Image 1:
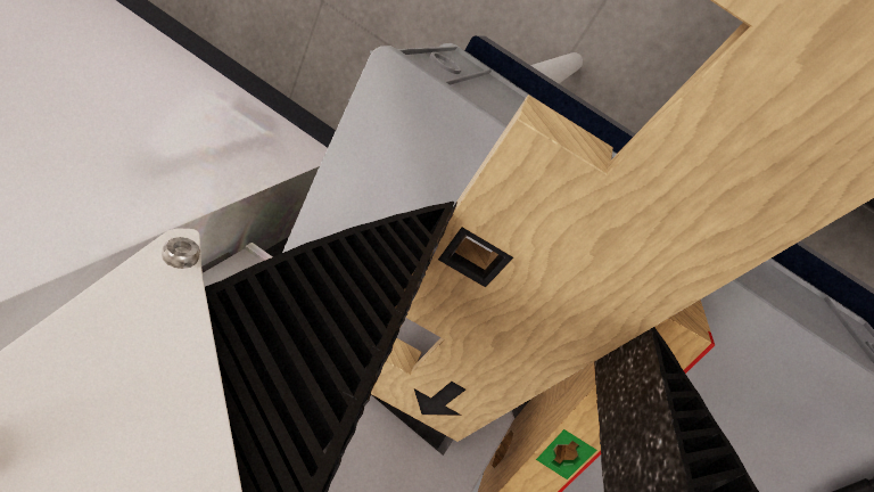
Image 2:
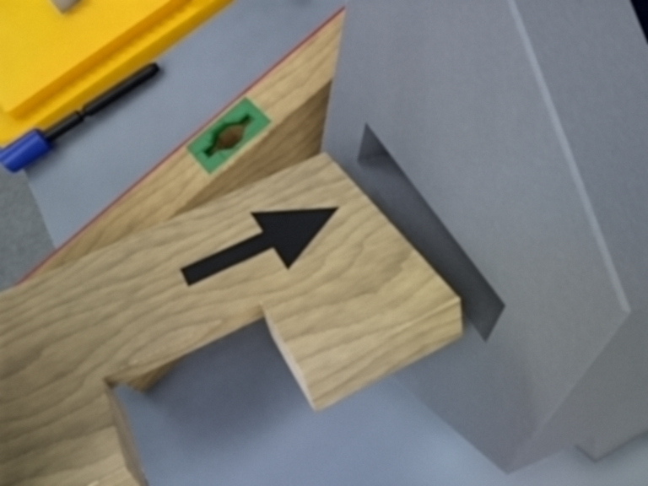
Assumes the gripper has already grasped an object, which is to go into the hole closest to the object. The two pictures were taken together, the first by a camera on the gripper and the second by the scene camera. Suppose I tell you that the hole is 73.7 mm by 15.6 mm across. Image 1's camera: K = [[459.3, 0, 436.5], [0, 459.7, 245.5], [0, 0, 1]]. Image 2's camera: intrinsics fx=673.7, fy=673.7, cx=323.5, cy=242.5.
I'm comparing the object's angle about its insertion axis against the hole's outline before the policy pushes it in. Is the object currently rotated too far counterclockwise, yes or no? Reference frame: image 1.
Yes.
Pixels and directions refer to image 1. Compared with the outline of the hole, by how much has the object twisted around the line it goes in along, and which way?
Anticlockwise, 10.8°.
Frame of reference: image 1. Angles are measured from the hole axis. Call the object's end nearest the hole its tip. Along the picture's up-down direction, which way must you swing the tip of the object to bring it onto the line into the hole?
Upward
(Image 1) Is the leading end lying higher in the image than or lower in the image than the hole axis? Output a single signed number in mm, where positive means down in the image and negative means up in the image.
-0.4
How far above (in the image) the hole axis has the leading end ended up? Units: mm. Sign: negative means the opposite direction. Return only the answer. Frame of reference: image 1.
0.4
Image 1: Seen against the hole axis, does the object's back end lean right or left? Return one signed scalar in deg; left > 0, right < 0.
-6.9
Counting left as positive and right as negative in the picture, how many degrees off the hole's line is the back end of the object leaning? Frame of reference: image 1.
-6.9°
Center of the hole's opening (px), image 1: [400, 401]
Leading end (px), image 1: [405, 398]
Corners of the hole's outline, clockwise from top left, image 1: [360, 348], [458, 431], [443, 455], [341, 370]
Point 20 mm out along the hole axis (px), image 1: [409, 398]
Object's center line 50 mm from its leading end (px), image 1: [441, 364]
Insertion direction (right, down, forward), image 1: [-0.28, 0.38, 0.88]
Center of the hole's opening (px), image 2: [420, 223]
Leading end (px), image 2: [386, 233]
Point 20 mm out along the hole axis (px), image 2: [357, 238]
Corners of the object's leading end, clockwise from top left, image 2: [325, 151], [460, 298], [463, 336], [333, 186]
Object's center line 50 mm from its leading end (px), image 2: [217, 312]
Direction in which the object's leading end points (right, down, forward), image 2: [0.89, -0.41, 0.21]
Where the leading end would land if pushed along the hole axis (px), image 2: [421, 224]
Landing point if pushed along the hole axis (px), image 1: [400, 400]
